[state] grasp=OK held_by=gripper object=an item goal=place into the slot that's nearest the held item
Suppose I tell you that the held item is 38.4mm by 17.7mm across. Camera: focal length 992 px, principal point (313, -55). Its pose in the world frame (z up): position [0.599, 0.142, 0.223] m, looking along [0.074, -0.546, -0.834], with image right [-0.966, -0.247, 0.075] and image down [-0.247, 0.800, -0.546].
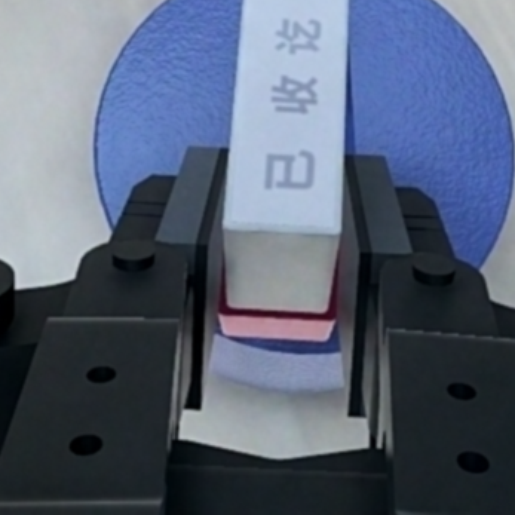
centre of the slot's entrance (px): (307, 130)
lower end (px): (282, 222)
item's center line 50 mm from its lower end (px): (288, 131)
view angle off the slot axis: 23°
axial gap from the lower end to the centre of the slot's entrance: 10 mm
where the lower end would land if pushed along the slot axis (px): (279, 239)
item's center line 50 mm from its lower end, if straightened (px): (301, 105)
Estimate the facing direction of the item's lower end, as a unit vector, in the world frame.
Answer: [-0.01, -0.08, -1.00]
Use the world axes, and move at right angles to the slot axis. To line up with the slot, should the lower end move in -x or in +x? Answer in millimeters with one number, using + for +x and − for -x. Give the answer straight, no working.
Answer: 0
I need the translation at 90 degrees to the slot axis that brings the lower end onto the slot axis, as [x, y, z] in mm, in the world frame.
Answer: [0.5, -22.3, 0.0]
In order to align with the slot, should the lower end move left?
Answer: no
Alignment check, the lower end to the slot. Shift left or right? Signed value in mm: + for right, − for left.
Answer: 2
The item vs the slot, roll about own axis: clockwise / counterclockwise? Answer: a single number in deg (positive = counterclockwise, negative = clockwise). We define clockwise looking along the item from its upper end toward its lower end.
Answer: -5
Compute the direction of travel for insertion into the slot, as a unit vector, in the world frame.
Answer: [0.00, 0.00, -1.00]
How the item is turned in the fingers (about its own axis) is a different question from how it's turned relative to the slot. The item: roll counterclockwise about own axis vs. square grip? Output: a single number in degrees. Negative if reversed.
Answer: -1
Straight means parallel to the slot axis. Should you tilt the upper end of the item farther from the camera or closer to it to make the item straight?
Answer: farther
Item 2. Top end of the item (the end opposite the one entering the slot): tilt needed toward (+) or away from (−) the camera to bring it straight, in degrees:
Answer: -4°
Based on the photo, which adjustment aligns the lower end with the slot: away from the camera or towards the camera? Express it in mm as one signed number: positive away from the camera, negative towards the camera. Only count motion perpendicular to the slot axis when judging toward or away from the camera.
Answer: 22
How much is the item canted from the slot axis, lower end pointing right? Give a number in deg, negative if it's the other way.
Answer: 1
